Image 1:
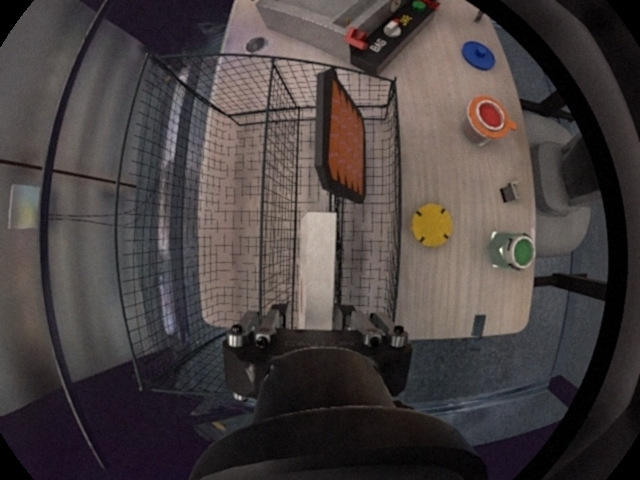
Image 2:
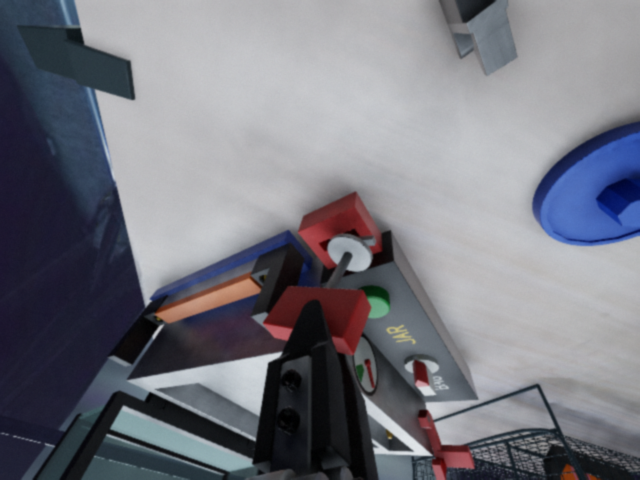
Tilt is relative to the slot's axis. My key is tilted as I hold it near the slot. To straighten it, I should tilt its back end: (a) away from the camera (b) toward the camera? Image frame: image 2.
b
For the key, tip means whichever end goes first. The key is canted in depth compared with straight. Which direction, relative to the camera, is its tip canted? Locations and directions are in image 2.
Toward the camera
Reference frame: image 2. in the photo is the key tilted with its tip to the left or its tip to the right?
right
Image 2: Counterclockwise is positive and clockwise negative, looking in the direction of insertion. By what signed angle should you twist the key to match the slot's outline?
+7°
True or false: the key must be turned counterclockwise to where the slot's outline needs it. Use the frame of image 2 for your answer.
True
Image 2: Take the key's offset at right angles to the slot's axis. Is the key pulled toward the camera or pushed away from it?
pulled
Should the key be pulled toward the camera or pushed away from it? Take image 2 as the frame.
pushed
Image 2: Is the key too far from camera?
No
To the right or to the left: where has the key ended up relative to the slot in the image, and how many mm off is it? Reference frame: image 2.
To the right, 11.1 mm
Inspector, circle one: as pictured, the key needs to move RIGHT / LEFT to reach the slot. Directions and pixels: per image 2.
Left
